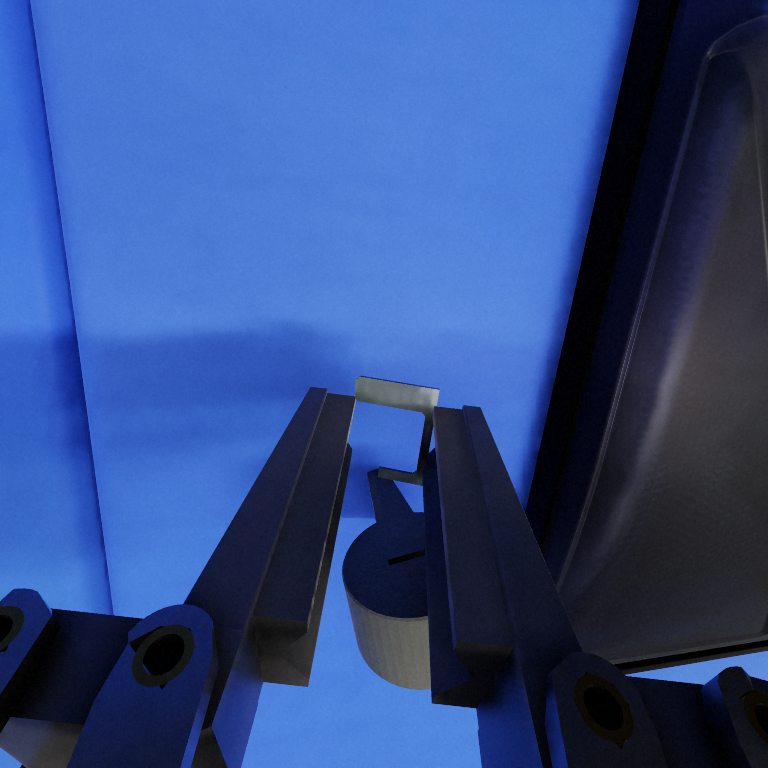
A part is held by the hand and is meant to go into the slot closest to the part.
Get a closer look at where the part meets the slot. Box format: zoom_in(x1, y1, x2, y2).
zoom_in(200, 350, 510, 660)
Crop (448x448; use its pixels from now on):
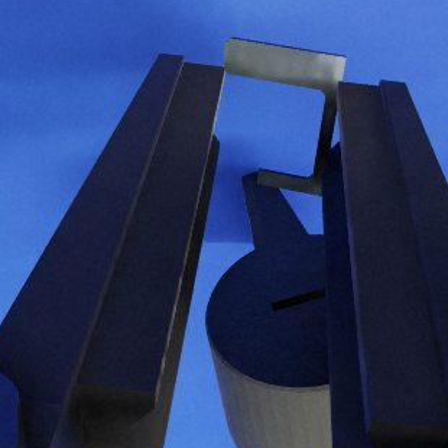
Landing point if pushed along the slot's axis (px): (305, 292)

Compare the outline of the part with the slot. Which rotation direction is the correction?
Counterclockwise

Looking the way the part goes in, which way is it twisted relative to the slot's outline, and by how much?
Clockwise, 23°

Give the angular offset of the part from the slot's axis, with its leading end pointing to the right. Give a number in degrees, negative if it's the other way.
-15

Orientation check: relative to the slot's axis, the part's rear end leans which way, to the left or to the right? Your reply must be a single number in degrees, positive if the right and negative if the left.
15
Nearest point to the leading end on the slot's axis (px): (289, 193)
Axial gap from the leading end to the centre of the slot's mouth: 25.1 mm
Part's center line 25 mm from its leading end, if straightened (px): (271, 70)

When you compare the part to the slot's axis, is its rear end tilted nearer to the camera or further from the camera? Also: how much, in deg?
Nearer, 3°

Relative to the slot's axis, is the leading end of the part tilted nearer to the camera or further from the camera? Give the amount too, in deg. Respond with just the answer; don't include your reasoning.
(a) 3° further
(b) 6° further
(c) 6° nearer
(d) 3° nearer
a

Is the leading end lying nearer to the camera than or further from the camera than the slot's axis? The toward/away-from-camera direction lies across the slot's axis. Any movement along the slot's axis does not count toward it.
Further

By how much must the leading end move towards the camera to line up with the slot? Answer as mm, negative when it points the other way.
1.6
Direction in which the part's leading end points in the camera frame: [-0.11, 0.94, 0.33]
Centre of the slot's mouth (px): (305, 297)

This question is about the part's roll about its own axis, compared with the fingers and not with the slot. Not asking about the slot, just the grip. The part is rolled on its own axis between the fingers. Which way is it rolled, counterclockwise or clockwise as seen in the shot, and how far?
Clockwise, 8°
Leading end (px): (289, 188)
